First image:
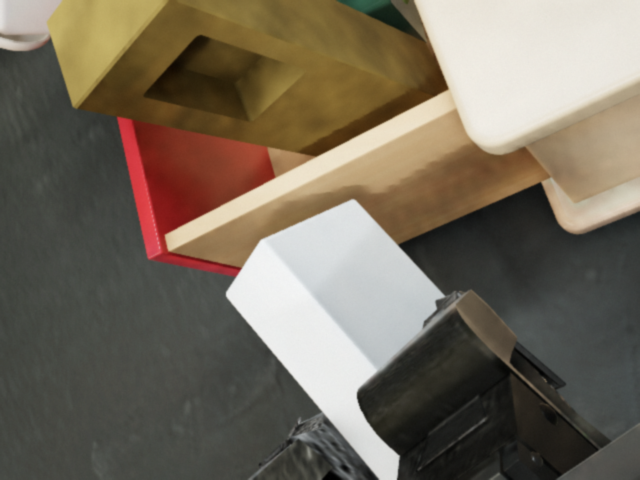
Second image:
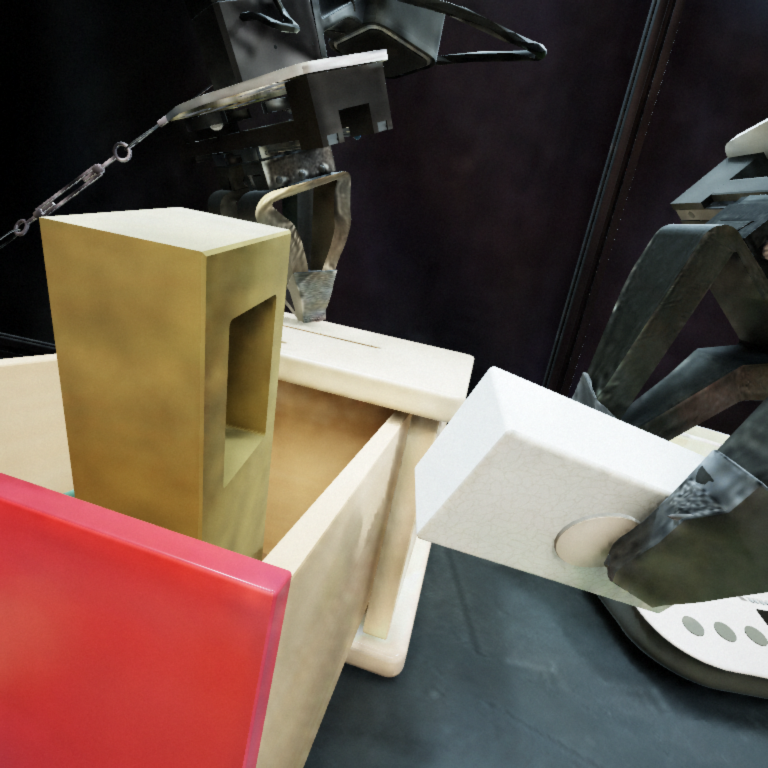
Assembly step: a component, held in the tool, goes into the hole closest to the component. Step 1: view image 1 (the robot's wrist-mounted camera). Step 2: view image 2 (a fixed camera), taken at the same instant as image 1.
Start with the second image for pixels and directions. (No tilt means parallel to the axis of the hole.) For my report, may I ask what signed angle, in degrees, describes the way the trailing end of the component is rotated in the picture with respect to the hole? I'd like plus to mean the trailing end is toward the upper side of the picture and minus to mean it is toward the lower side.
-7°

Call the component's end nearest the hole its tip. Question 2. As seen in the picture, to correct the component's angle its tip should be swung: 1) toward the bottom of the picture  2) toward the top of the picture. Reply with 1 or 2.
1

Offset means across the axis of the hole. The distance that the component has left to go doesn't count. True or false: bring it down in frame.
False

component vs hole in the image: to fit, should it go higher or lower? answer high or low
high

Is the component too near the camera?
Yes

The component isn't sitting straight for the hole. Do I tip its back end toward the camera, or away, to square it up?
Toward

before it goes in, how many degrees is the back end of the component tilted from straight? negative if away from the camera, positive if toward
-18°

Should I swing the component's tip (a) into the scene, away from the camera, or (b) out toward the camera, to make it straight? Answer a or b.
a
